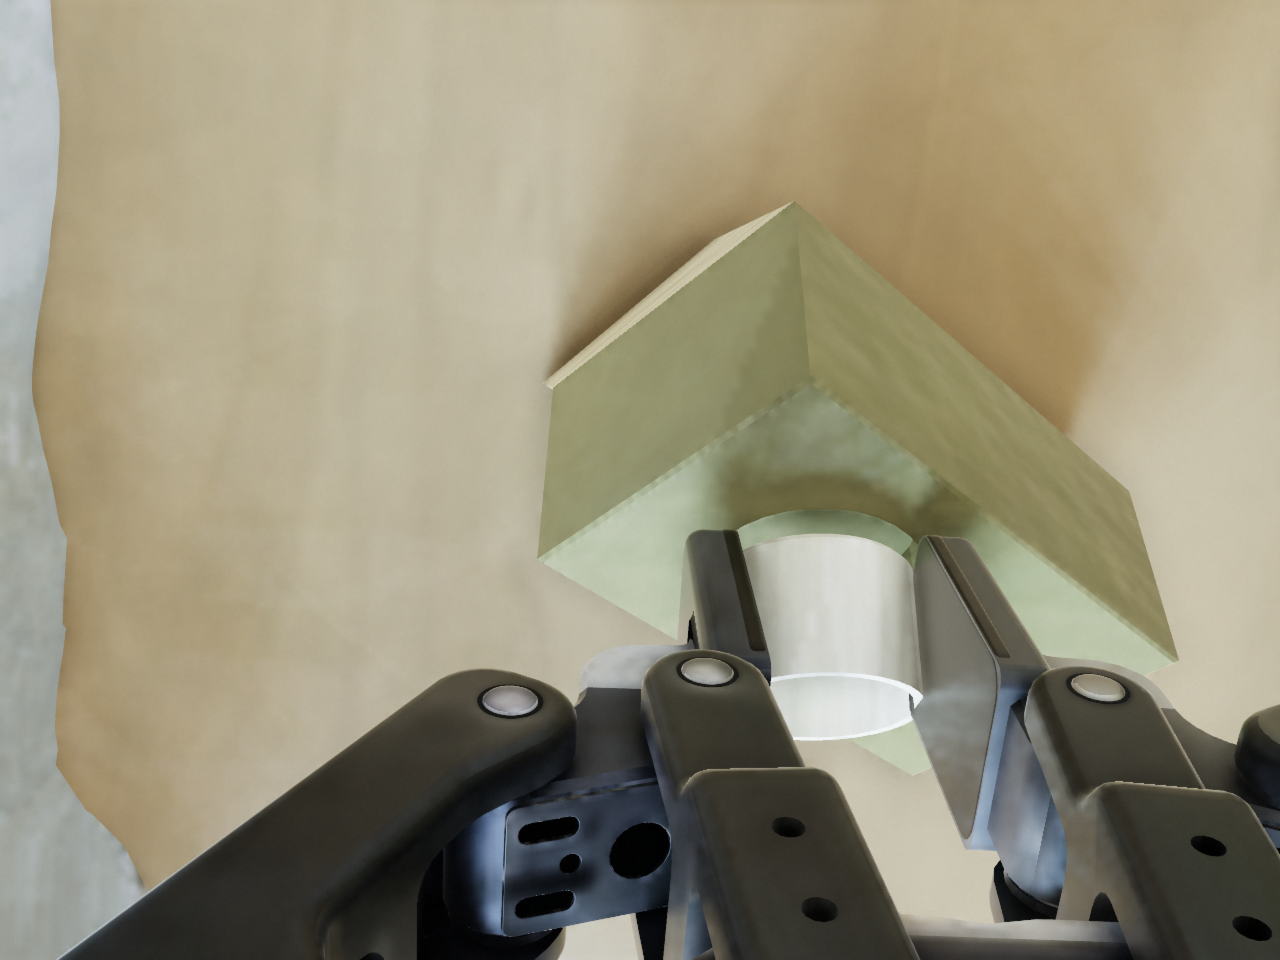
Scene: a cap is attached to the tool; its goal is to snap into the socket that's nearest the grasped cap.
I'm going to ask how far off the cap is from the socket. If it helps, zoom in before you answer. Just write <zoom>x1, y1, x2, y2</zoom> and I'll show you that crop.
<zoom>520, 360, 1020, 860</zoom>
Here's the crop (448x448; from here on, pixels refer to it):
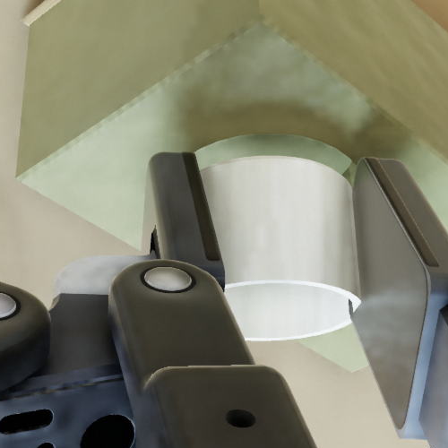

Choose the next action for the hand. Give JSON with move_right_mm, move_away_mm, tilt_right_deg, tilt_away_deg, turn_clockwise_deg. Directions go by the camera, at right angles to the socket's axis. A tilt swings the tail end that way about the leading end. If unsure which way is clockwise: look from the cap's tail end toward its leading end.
{"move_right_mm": 0.0, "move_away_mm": 10.4, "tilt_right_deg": 1, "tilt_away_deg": -13, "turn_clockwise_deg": 0}
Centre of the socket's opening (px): (262, 198)
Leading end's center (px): (262, 191)
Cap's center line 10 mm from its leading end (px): (265, 255)
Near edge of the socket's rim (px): (257, 133)
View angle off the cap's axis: 66°
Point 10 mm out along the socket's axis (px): (266, 251)
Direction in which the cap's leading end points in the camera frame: [0.01, -0.88, 0.48]
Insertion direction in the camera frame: [0.02, -0.75, 0.66]
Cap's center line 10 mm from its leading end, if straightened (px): (266, 247)
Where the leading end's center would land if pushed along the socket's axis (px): (259, 156)
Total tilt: 13°
